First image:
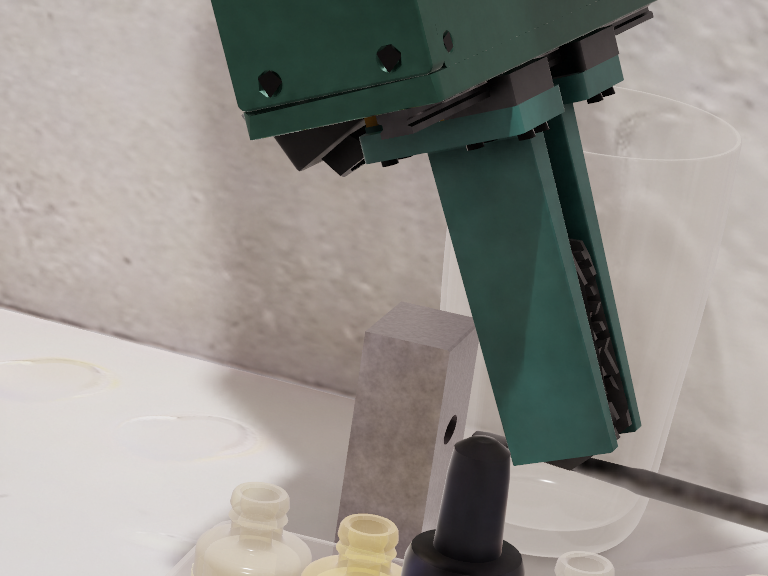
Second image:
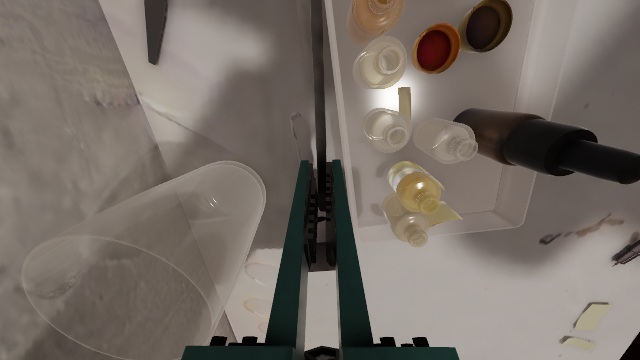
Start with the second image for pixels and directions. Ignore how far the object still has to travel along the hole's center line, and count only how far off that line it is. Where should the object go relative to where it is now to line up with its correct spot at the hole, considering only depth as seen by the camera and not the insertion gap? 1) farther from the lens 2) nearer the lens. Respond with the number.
1

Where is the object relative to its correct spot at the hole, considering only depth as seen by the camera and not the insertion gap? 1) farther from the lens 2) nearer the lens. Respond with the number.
2

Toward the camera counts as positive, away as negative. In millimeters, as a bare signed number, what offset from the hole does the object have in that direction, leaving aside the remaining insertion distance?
2.6

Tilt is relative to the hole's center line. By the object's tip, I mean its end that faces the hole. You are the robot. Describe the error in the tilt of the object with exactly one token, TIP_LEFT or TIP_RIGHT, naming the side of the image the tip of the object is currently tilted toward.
TIP_LEFT

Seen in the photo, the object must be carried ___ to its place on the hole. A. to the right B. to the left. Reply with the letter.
B

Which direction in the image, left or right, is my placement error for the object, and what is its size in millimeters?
Right, 4.0 mm

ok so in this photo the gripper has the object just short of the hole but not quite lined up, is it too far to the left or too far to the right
too far to the right
